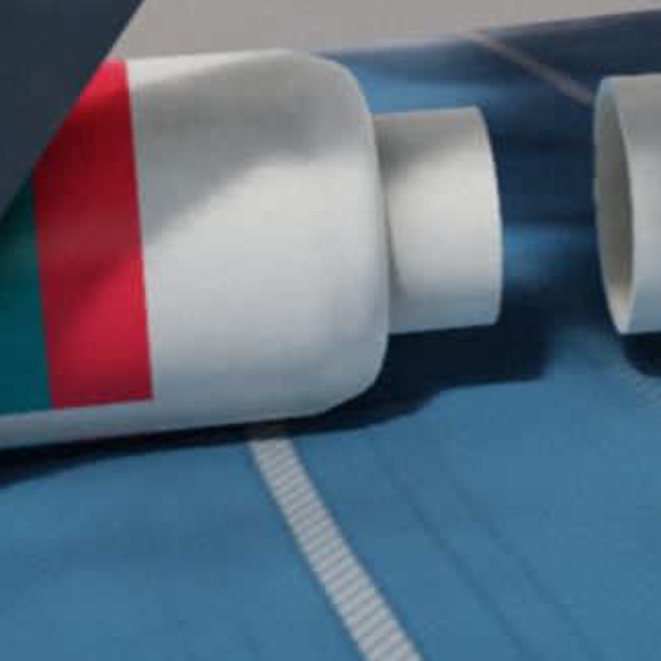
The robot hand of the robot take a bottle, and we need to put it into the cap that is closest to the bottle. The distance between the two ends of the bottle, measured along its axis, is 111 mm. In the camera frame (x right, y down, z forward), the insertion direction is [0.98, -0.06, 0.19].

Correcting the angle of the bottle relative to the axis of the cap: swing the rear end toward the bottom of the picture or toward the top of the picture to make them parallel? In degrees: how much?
Up, 1°
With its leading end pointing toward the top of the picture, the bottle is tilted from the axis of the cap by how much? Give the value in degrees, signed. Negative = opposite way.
1
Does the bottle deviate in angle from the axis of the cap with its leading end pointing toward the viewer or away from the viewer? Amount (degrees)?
Away, 3°
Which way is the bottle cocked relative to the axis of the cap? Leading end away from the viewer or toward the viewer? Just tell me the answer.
Away
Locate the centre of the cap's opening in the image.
(613, 205)
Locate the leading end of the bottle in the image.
(483, 215)
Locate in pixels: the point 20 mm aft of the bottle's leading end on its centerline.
(269, 233)
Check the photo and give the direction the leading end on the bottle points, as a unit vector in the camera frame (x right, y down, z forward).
[0.97, -0.07, 0.24]
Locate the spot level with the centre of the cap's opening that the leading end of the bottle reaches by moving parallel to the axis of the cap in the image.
(613, 206)
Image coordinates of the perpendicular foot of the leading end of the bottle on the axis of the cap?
(483, 214)
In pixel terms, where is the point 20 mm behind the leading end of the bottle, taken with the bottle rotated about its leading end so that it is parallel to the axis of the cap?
(268, 230)
